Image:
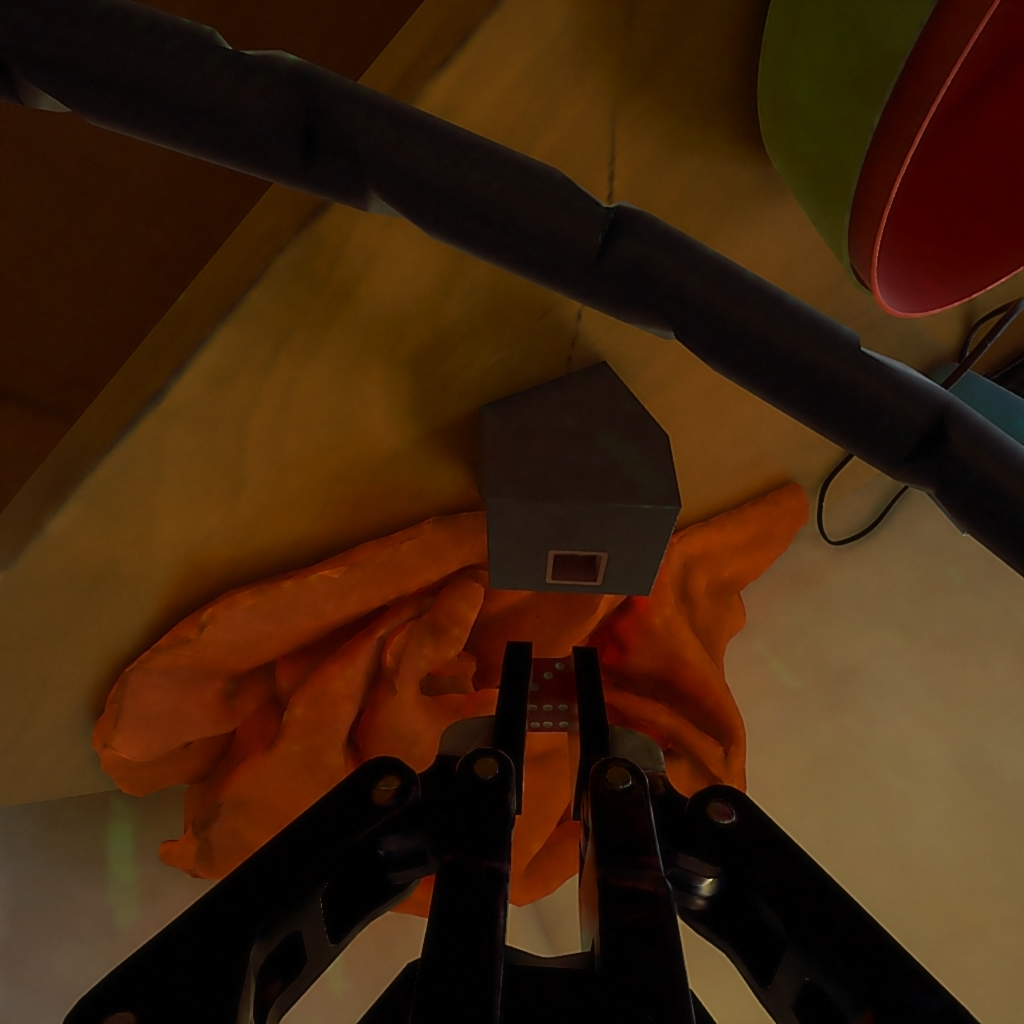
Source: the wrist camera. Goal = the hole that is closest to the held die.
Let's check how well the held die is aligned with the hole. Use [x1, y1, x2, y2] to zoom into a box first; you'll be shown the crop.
[420, 470, 660, 710]
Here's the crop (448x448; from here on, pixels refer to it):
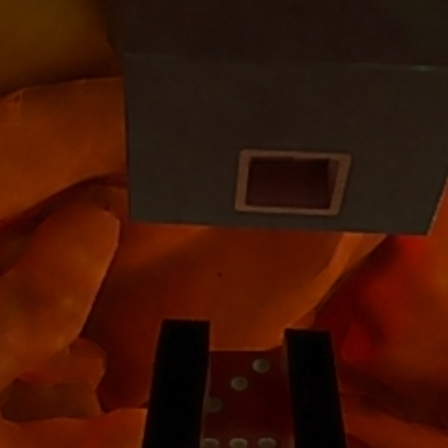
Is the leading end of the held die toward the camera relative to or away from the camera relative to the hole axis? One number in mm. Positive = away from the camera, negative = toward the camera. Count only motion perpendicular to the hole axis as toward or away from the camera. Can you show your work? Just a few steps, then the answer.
Leading end at (240, 380), hole at (291, 183)
Gap along the axis ≈ 34.4 mm
Pushed straight in, it lands at (241, 192)
Its miss has a component of 8.5 px away from the camera
Scale that way ≈ 3.32 px/mm
Offset = 8.5 / 3.32 = 2.6 mm
Answer: 2.6
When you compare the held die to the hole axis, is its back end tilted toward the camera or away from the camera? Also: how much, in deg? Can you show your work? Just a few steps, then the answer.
If it were straight, the held die would be seen about 65° from end-on
It's seen about 50° from end-on
Its back end leans 65 - 50 = 15° toward the camera, so its leading end points away from the camera
Answer: toward, 15°
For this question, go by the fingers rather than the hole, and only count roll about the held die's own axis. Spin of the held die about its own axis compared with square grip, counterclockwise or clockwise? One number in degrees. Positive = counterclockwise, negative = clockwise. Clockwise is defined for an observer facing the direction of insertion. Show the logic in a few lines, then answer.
Across its leading end, its midline runs from (193, 380) to (287, 380)
Square in the fingers, that would run from (193, 377) to (287, 383)
So it's rolled about 6° counterclockwise
Answer: 6
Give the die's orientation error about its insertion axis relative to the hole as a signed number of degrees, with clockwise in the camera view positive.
-6°
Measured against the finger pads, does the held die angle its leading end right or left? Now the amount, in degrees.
0°
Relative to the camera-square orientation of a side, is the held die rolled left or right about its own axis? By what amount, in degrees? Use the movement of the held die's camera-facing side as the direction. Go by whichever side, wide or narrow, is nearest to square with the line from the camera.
left, 3°
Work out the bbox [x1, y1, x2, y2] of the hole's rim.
[244, 155, 340, 209]
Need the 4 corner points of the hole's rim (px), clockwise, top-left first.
(249, 155), (340, 159), (329, 209), (244, 205)
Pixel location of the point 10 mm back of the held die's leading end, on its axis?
(239, 435)
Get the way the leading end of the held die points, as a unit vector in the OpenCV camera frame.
[0.06, -0.57, 0.82]
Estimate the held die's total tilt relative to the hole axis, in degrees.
15°
